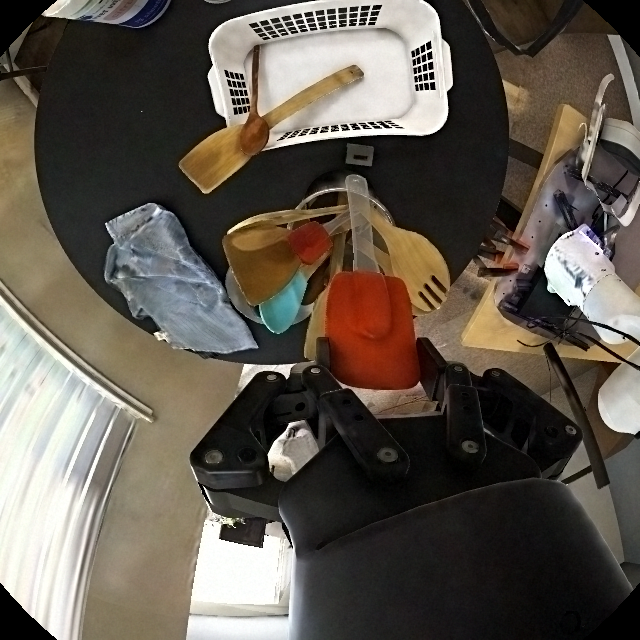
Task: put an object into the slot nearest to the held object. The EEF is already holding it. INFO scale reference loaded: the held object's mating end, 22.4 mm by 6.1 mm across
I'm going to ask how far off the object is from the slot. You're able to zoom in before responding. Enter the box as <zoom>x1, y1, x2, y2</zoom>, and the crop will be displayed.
<zoom>290, 110, 390, 210</zoom>
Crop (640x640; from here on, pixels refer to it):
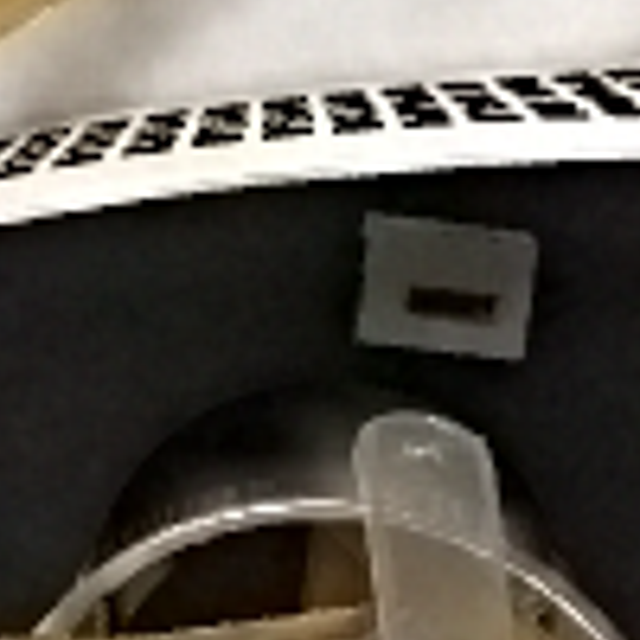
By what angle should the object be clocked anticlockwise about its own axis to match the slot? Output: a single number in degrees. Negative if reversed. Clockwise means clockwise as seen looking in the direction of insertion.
0
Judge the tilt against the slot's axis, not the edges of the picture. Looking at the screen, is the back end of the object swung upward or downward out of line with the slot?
downward
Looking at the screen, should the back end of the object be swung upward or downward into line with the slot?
upward
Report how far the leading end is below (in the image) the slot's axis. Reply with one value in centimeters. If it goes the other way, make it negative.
0.2
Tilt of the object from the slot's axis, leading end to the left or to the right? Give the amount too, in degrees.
1° left
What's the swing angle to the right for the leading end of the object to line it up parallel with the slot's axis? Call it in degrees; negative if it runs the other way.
1
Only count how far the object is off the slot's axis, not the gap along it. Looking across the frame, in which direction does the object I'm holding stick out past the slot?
To the left.
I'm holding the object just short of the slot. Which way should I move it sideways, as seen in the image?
Right.
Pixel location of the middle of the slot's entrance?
[453, 306]
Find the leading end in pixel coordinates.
[416, 422]
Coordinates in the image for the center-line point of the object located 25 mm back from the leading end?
[426, 482]
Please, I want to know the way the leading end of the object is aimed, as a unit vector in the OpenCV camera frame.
[0.04, -0.80, 0.59]
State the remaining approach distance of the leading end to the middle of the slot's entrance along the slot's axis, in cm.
Unclear from nearly end-on: probably 9 to 13.8 cm. A look from the side would settle it.
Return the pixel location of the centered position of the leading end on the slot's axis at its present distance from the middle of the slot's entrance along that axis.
[507, 419]
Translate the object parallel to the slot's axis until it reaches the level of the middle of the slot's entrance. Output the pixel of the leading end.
[386, 308]
